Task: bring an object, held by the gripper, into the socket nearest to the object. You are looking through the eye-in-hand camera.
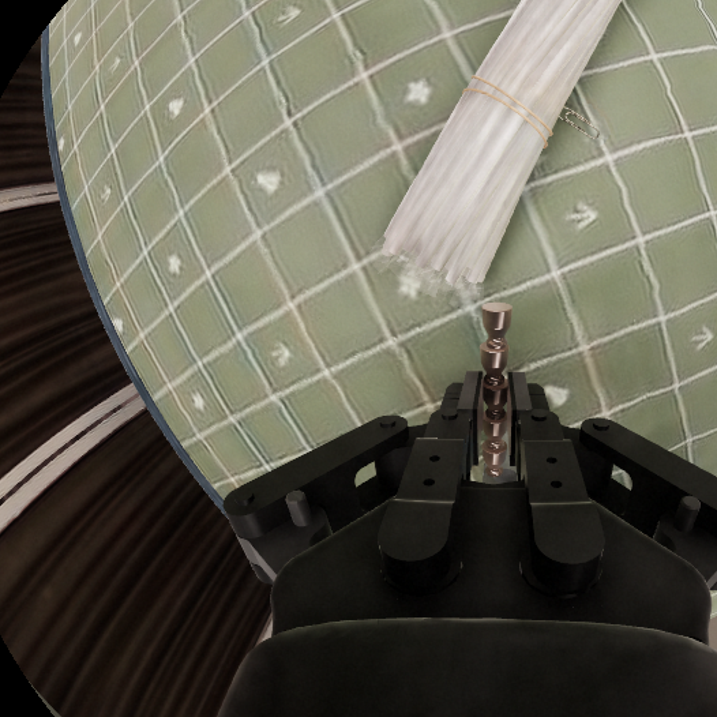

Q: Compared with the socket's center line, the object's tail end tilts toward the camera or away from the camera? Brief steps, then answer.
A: Leading end at (494, 472)
50 mm back along its center line: (495, 377)
If it were straight, that would be at (505, 375)
The difference has a component of 2.4 px toward the camera
At about 1.02 px/mm, that's 2.4 / 1.02 = 2.4 mm
Its tail end leans asin(2.4 / 50) = 3° that way, so its leading end points away from the camera
So: toward

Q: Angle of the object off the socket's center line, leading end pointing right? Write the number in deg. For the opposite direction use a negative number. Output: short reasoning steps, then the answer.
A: Leading end at (494, 472)
50 mm back along its center line: (495, 377)
If it were straight, that would be at (505, 375)
The difference has a component of 9.6 px left
At about 2.47 px/mm, that's 9.6 / 2.47 = 3.9 mm
Its tail end leans asin(3.9 / 50) = 4° that way, so its leading end points right
So: 4

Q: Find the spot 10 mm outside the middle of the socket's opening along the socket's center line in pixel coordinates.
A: (507, 459)

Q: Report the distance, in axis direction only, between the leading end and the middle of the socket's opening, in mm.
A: 3.7

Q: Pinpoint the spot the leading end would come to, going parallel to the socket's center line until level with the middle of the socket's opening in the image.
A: (493, 478)
